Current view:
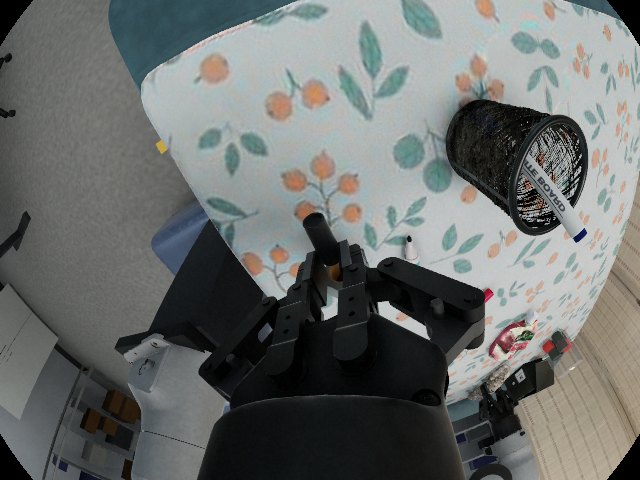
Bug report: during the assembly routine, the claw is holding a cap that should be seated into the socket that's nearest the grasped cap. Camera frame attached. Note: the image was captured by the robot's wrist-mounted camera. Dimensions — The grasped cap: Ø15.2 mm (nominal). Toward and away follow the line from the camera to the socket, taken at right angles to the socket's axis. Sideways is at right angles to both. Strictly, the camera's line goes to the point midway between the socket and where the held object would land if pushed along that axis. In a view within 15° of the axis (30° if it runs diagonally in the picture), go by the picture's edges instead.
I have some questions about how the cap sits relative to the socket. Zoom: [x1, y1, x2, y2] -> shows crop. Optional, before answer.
[290, 200, 390, 300]
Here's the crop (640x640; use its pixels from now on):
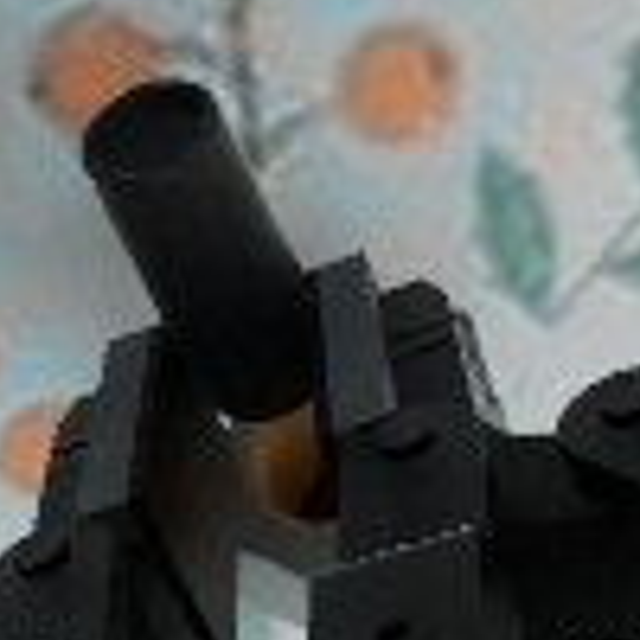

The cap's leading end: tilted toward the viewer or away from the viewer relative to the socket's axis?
Toward

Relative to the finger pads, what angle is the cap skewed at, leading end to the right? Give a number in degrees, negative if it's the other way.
-2

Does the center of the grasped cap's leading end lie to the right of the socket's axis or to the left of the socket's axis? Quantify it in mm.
0 mm

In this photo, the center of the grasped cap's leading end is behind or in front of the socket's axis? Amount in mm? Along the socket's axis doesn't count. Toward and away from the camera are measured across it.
3 mm behind
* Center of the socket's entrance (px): (322, 458)
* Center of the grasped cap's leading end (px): (268, 365)
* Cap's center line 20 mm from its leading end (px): (208, 248)
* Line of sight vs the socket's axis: 24°
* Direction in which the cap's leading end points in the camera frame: [0.33, 0.63, 0.70]
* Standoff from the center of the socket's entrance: 21 mm
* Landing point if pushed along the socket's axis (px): (309, 437)
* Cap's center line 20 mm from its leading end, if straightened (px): (221, 282)
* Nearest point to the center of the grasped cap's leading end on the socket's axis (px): (283, 388)
